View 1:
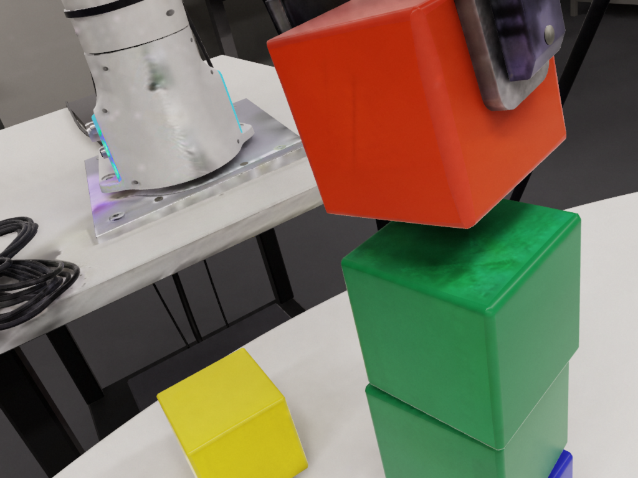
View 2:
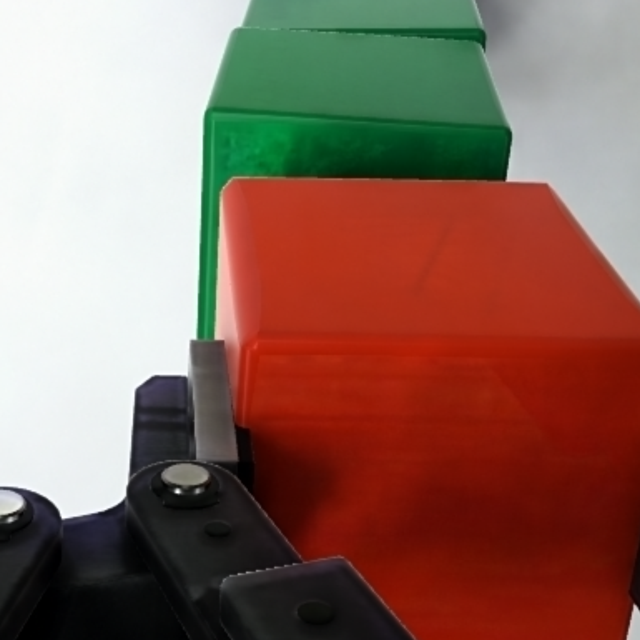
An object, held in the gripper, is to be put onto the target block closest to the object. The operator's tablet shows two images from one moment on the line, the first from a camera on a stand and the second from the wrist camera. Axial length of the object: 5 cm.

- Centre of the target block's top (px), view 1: x=457, y=236
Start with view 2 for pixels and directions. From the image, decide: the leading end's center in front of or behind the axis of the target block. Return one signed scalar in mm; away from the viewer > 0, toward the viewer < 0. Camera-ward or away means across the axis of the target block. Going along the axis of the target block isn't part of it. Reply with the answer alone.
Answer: +3.5
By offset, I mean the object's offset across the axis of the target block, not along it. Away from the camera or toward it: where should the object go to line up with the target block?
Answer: Toward it
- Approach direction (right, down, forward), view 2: [0.13, -0.41, 0.90]
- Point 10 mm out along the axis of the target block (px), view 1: x=454, y=205
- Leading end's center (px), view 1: x=443, y=178
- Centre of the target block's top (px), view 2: x=345, y=259
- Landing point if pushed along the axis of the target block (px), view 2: x=372, y=277
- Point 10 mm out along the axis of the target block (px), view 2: x=345, y=287
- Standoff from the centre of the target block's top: 16.1 mm
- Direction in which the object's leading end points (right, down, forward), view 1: [0.33, 0.85, 0.42]
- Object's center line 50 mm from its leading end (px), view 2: x=443, y=526
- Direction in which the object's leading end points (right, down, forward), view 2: [-0.01, -0.39, 0.92]
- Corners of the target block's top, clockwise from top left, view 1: x=336, y=259, x=435, y=183, x=583, y=211, x=489, y=312
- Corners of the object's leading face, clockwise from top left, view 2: x=221, y=173, x=556, y=179, x=512, y=461, x=209, y=457
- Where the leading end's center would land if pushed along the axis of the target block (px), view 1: x=449, y=227
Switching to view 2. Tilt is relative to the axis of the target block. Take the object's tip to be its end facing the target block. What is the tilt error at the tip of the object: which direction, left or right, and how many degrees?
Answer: Left, 8°
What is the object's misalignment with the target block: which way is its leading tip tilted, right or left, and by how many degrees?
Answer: Left, 8 degrees
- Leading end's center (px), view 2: x=374, y=325
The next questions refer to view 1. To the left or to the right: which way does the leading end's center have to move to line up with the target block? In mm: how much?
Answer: Right, 2.1 mm
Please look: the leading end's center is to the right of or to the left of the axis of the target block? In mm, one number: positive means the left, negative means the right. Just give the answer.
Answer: +2.1
